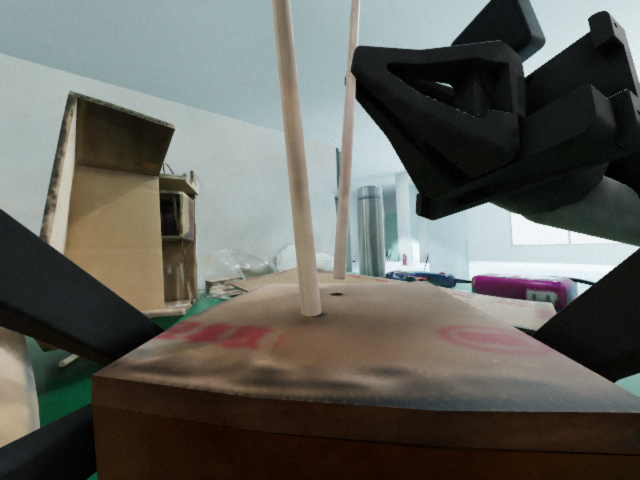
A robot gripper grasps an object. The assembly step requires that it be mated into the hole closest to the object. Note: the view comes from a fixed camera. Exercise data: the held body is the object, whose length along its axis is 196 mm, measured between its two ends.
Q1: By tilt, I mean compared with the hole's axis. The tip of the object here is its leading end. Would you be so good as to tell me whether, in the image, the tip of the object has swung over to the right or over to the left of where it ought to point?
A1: It has swung 6° over to the left.

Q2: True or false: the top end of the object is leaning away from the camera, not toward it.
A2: True

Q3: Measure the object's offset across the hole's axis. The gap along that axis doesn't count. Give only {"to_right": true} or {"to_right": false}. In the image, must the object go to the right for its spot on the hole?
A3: {"to_right": false}

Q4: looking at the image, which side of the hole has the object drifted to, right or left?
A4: right

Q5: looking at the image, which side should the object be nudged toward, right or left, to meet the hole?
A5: left

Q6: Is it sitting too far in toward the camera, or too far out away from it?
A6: Too far out away from it
